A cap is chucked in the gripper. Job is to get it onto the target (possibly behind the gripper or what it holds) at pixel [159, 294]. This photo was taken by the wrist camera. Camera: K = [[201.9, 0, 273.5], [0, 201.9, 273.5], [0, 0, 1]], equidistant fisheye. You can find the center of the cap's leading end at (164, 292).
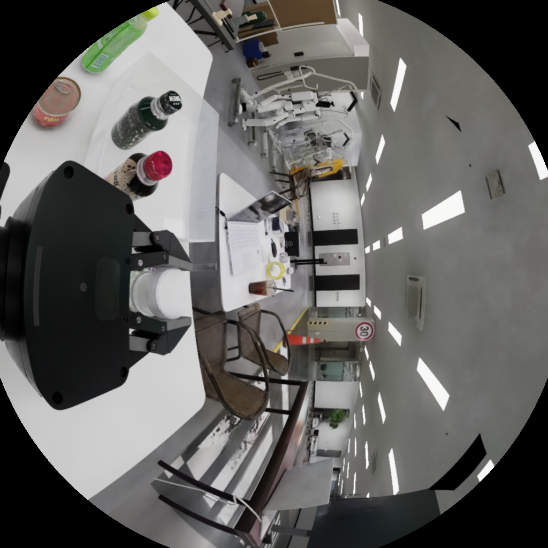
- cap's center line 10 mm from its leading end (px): (173, 293)
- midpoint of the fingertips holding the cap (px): (178, 293)
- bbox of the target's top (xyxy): [144, 274, 173, 314]
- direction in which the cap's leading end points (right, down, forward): [-0.96, 0.03, 0.28]
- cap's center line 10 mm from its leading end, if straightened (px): (173, 293)

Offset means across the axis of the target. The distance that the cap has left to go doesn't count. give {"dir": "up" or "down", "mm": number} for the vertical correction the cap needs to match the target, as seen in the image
{"dir": "down", "mm": 1.6}

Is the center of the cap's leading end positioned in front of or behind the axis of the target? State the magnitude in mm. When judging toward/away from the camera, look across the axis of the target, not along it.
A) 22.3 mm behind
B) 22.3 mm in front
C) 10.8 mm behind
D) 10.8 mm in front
D

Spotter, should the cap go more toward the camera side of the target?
No
